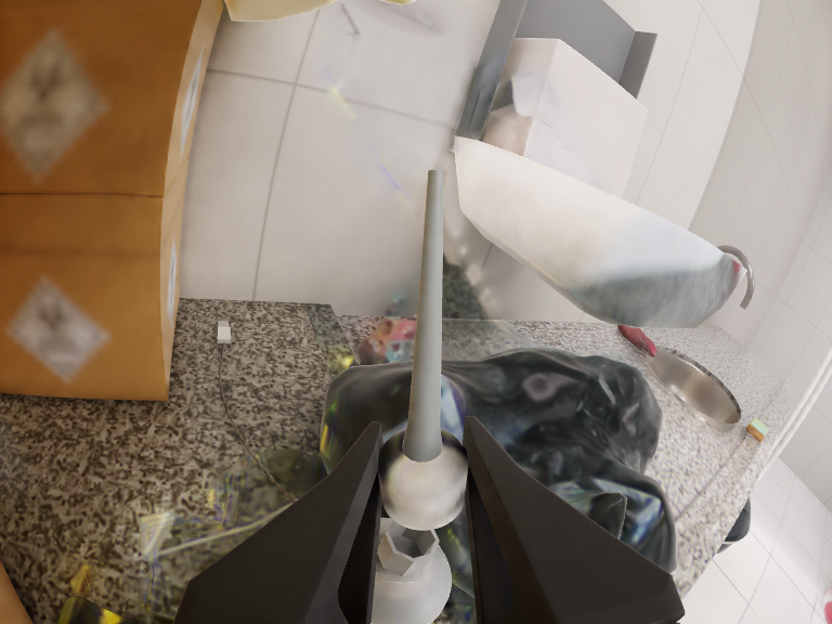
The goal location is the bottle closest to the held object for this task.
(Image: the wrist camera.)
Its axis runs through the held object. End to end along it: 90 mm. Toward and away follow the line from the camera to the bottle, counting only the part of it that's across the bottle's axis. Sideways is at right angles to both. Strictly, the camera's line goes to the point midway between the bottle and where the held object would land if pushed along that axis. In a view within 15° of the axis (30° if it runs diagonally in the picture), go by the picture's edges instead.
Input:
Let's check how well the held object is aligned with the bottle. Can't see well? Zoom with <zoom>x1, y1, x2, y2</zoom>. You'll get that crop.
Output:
<zoom>350, 260, 690, 600</zoom>
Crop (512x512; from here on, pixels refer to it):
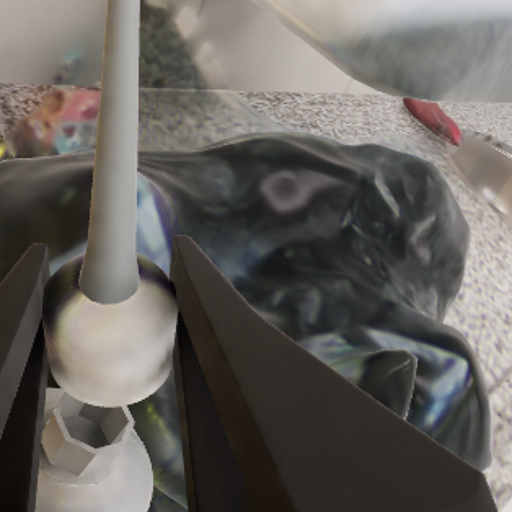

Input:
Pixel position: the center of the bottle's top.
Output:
(95, 417)

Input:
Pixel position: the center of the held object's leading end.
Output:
(110, 355)

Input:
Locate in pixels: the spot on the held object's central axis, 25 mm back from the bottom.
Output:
(109, 274)

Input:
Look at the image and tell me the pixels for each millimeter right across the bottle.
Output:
4.2

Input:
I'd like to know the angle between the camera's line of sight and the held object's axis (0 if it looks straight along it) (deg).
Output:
35

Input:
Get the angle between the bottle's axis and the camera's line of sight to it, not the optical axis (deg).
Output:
33

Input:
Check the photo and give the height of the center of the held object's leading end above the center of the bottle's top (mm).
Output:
27.5

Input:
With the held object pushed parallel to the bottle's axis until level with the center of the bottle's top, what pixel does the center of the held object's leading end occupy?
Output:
(73, 415)

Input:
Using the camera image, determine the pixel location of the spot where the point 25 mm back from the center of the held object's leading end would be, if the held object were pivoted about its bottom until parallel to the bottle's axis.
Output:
(155, 277)

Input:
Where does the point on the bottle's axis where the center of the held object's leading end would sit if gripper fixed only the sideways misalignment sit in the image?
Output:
(134, 358)

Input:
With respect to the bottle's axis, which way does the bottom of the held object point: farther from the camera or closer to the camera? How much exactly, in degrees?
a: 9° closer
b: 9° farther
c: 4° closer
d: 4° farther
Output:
b

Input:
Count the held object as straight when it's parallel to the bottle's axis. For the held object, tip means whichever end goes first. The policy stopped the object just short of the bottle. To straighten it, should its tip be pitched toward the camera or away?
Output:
Its tip should be pitched toward the camera.

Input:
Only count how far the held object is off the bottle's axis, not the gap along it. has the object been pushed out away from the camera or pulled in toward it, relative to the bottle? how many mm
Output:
pulled in toward the camera, 2.5 mm

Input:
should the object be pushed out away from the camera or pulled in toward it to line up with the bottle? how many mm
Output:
pushed out away from the camera, 2.5 mm

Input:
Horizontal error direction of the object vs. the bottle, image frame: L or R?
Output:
L

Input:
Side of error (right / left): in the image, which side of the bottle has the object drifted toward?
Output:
Left
